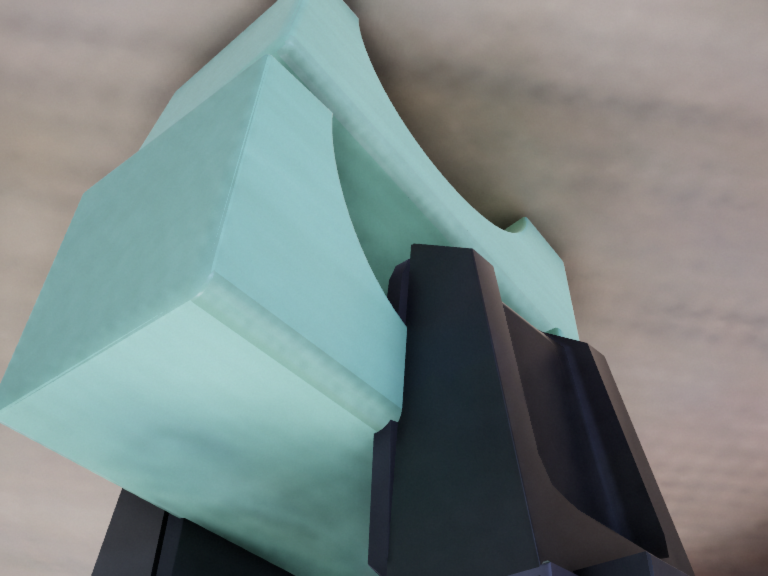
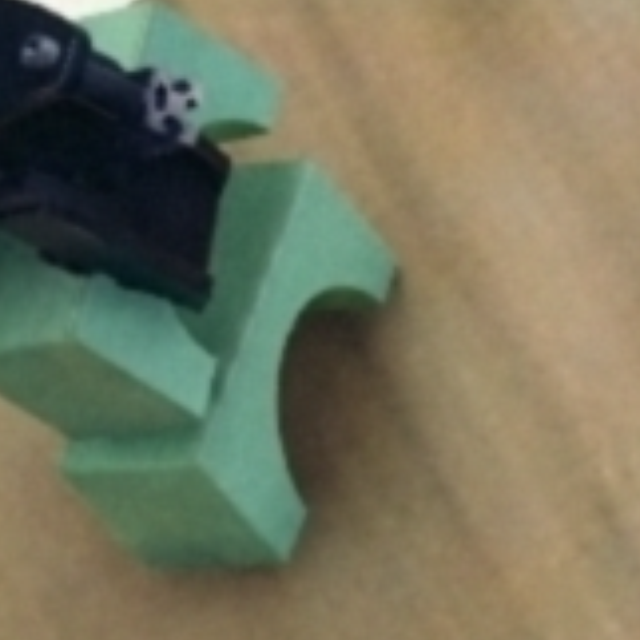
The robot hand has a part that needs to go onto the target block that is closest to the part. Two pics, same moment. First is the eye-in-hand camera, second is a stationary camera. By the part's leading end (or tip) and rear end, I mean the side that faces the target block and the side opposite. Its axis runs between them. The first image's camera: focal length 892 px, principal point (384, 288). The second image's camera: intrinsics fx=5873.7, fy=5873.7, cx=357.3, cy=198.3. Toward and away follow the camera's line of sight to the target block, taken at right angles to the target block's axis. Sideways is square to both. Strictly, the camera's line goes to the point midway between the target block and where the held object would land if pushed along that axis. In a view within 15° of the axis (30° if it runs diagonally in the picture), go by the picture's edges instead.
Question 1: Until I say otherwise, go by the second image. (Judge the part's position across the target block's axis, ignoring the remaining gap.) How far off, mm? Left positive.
-5.0 mm
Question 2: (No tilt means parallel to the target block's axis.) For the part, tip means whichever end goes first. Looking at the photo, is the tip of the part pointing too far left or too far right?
It's pointing too far right.
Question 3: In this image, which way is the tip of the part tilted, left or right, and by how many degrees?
Right, 14 degrees
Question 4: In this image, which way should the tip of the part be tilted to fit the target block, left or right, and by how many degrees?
Left, 14 degrees
